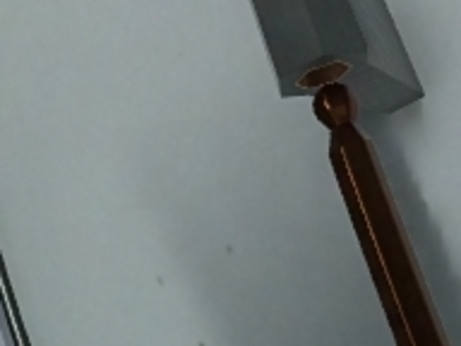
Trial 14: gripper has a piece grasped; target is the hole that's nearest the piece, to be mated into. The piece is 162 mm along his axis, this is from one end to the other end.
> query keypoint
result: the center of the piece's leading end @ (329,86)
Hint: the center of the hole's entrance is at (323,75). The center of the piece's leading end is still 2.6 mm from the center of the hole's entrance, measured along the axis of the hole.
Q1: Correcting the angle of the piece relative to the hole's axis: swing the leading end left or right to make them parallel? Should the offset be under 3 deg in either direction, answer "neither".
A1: neither
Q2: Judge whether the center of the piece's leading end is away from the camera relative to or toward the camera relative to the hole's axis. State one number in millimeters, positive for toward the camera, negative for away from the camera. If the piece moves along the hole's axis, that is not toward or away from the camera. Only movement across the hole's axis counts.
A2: 0
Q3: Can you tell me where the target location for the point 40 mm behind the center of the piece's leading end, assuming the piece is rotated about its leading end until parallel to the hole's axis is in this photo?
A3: (405,284)
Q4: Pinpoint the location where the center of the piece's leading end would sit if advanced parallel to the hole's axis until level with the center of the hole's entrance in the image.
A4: (324,74)
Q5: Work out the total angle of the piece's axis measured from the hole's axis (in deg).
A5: 2 deg
